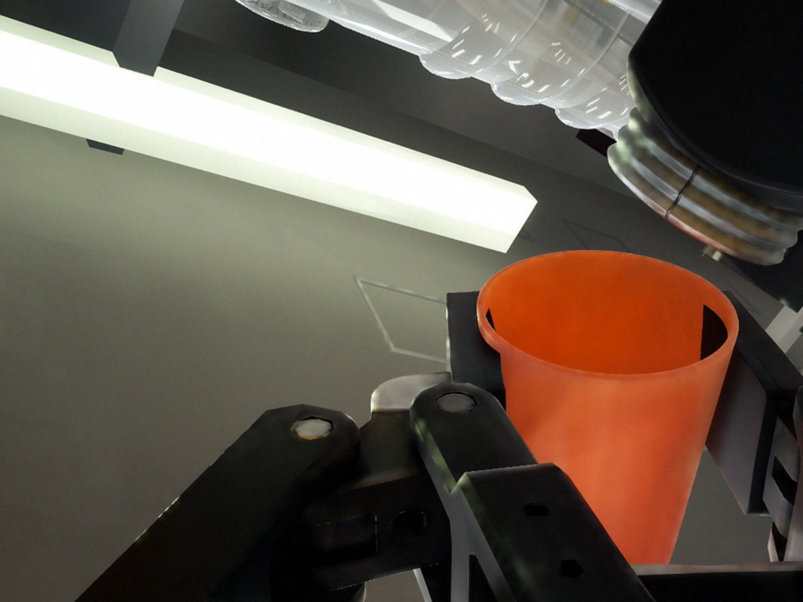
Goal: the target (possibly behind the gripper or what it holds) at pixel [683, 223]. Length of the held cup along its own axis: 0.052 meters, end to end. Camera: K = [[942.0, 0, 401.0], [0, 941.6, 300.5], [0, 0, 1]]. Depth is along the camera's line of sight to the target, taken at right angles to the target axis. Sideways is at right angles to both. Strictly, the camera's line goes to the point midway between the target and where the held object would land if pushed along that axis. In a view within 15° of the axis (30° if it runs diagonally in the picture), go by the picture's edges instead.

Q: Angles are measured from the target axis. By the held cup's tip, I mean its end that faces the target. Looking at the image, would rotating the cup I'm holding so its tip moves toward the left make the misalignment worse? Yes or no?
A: Yes

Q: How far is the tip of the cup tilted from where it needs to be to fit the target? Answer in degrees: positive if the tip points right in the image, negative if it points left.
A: -25.2°

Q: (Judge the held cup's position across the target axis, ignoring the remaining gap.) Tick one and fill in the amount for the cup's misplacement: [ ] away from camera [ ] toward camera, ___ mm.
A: Toward camera, 4 mm

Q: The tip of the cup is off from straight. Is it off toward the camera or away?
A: toward
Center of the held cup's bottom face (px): (605, 303)
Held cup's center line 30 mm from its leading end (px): (592, 455)
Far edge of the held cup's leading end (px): (629, 250)
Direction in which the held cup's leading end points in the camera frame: [-0.03, -0.88, -0.48]
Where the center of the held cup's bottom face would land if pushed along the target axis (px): (664, 217)
